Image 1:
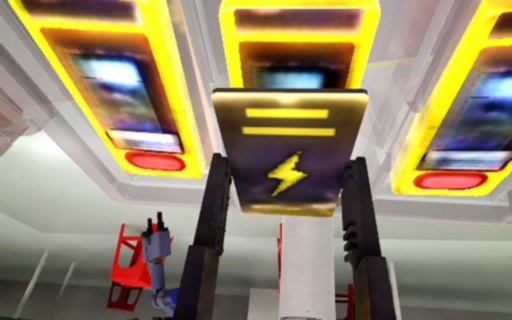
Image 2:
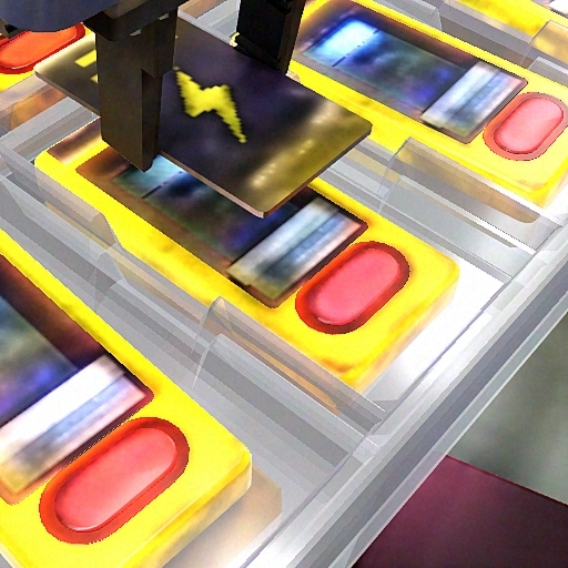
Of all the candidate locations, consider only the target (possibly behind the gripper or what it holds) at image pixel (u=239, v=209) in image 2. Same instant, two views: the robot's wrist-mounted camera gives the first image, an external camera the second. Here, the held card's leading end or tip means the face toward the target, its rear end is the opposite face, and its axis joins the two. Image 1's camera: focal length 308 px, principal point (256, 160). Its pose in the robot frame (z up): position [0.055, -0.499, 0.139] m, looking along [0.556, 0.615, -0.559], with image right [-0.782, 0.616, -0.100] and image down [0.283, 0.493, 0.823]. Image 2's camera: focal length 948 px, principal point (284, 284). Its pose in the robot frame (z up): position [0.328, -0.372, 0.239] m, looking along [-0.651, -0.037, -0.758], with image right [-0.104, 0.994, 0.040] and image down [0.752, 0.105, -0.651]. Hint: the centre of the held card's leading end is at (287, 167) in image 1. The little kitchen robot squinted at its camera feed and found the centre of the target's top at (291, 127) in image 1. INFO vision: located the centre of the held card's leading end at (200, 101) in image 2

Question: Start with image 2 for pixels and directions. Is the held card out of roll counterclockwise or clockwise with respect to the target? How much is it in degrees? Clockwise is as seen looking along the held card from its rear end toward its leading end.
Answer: counterclockwise, 1°
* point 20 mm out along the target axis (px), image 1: (289, 158)

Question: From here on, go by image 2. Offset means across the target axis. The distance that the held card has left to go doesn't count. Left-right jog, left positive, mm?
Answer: -10.9 mm

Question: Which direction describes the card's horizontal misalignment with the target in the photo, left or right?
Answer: Left
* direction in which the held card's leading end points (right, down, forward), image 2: [-0.05, 0.65, 0.75]

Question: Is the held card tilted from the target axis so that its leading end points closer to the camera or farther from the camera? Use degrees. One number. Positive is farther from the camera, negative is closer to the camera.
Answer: 0
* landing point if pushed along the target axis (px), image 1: (290, 107)
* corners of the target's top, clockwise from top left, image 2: (26, 158), (158, 76), (468, 265), (345, 386)

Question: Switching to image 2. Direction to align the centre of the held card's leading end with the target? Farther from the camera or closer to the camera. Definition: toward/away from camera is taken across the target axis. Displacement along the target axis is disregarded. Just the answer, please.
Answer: closer

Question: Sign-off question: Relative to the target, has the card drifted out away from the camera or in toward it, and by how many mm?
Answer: Out away from the camera, 9.1 mm
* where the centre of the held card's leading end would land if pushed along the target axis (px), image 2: (203, 189)
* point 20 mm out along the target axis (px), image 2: (239, 160)
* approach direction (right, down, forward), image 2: [-0.04, 0.65, 0.76]
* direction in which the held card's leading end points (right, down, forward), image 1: [0.09, -0.83, 0.56]
